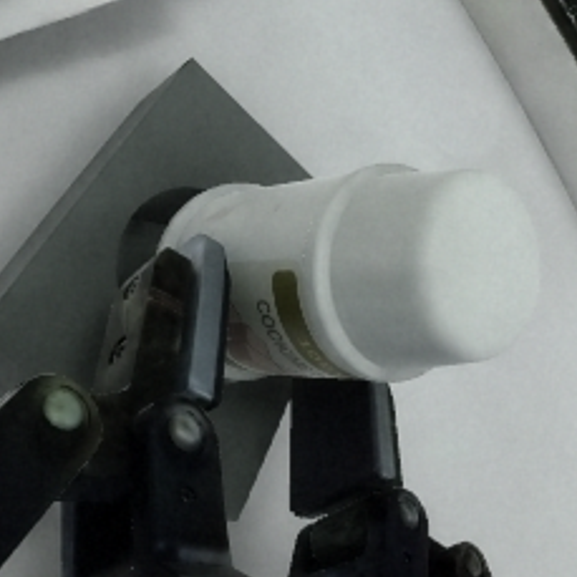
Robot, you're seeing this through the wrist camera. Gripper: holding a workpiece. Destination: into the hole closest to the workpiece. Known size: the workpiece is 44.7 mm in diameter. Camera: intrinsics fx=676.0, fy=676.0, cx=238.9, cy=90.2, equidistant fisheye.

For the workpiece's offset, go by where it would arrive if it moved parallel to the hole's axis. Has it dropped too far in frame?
Yes
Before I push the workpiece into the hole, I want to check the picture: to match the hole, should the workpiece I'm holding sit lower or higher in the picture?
higher
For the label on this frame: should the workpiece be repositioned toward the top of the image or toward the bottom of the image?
Top
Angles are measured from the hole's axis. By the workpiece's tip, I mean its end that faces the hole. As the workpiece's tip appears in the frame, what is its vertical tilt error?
Tip tilted up
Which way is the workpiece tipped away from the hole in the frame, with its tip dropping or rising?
rising
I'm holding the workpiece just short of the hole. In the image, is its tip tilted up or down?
Up
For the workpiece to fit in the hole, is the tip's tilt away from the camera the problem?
Yes
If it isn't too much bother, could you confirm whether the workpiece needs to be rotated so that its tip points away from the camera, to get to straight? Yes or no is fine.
No
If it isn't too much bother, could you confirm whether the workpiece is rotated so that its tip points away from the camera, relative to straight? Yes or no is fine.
Yes
